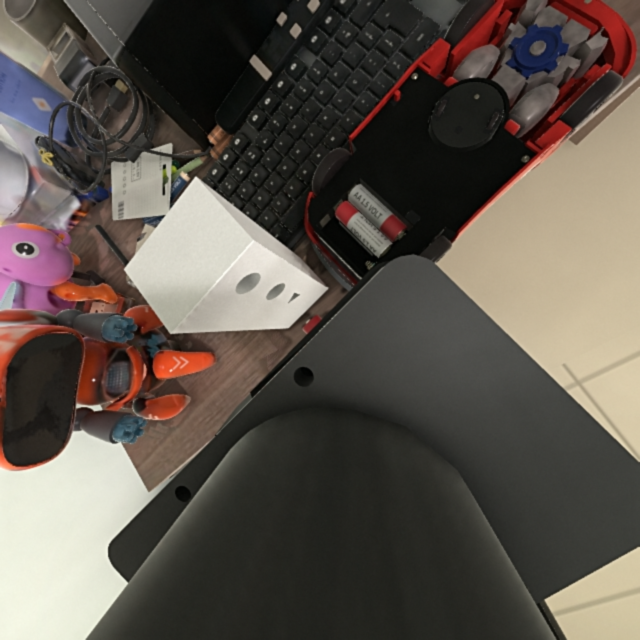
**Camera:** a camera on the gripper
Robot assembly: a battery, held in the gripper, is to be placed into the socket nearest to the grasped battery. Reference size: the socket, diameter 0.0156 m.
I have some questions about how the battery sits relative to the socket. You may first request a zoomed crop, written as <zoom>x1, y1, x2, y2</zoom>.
<zoom>230, 260, 330, 360</zoom>
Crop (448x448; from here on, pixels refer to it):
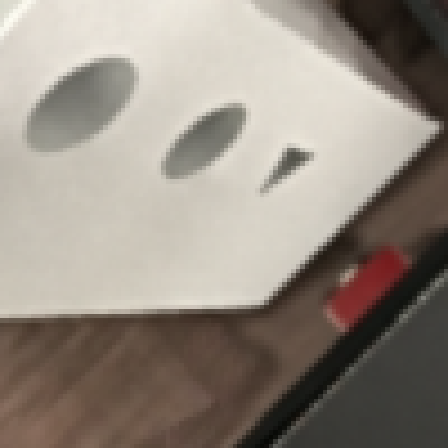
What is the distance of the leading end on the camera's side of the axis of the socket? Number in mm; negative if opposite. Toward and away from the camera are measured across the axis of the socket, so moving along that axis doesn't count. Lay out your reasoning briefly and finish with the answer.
Leading end at (351, 270), socket at (205, 142)
Gap along the axis ≈ 28.7 mm
Pushed straight in, it lands at (230, 133)
Its miss has a component of 9.2 px away from the camera
Scale that way ≈ 2.6 px/mm
Offset = 9.2 / 2.6 = 3.5 mm
So: -3.5
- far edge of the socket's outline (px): (219, 157)
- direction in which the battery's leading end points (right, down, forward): [-0.69, -0.72, 0.07]
